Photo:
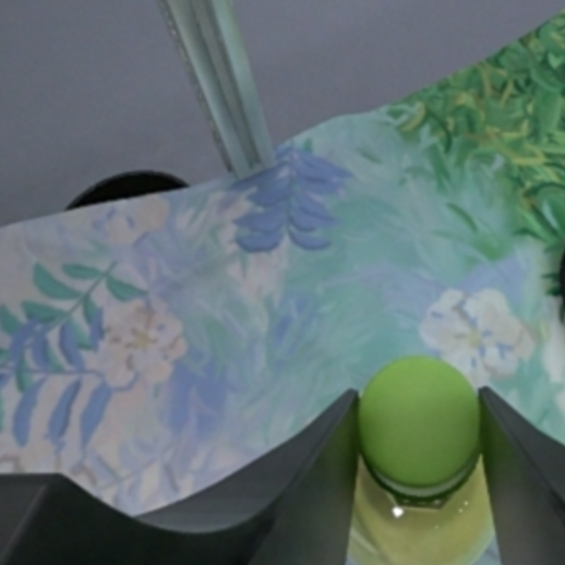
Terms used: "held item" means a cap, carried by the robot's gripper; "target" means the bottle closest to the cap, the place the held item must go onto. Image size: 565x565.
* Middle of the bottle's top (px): (421, 454)
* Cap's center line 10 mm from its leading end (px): (419, 425)
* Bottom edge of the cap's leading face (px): (422, 503)
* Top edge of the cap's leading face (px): (418, 369)
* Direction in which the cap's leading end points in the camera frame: [0.07, 0.53, 0.85]
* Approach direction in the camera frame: [-0.01, 0.51, 0.86]
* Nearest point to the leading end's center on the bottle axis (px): (422, 452)
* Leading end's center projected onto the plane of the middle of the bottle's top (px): (419, 434)
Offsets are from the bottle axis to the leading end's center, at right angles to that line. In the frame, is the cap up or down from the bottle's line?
It's up from the line in the frame.
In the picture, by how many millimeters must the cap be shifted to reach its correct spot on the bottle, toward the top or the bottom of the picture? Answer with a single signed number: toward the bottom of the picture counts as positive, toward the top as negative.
+4.9 mm
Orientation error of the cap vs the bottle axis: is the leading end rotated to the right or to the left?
Right
